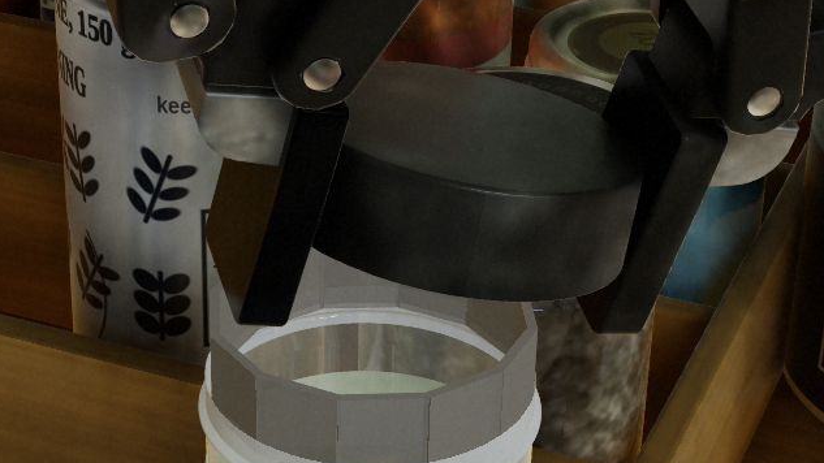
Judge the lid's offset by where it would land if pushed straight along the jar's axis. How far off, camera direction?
14.9 mm too far from the camera.
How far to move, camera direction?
14.9 mm toward the camera.
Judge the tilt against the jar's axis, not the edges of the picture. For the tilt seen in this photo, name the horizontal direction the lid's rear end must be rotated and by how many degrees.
Left, 9°
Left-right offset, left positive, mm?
-9.7 mm
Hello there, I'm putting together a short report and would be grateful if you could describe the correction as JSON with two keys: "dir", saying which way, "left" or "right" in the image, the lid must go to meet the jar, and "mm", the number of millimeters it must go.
{"dir": "left", "mm": 9.7}
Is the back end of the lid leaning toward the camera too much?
No
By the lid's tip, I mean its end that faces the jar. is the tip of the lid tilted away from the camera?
no
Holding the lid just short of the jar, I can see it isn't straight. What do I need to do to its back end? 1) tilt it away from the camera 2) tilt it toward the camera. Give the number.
2
